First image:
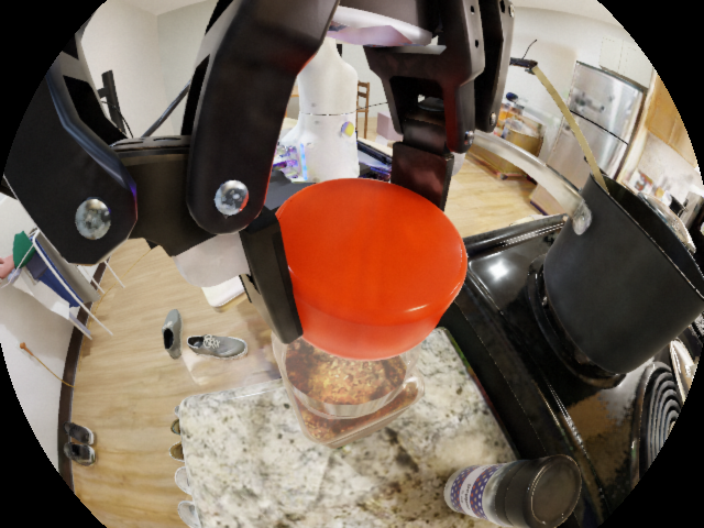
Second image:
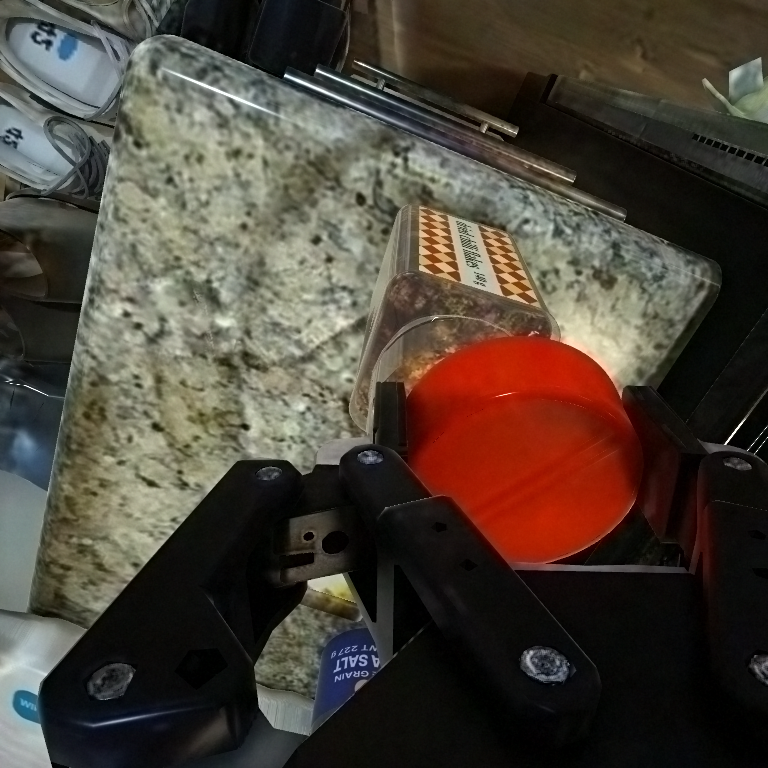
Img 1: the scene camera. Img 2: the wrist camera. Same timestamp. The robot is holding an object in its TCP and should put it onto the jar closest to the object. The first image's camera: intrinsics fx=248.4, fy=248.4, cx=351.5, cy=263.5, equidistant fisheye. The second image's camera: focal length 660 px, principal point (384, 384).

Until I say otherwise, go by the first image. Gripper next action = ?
Swing the object's back end 5° left and 3° to the far side, pivoting on its leading end. Shift the object 3.8 mm left and 13.5 mm to the near side. Then push it straight on.
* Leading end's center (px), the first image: (361, 277)
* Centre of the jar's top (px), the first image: (346, 329)
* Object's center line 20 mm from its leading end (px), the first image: (372, 232)
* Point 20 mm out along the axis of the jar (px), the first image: (347, 293)
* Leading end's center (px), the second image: (508, 432)
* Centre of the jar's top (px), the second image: (456, 431)
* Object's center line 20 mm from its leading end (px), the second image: (521, 483)
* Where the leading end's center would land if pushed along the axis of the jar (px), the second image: (503, 410)
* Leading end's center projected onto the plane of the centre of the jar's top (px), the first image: (359, 298)

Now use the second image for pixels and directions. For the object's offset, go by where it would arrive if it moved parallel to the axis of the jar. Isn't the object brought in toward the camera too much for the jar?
Yes

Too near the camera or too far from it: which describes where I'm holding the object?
Too near the camera.
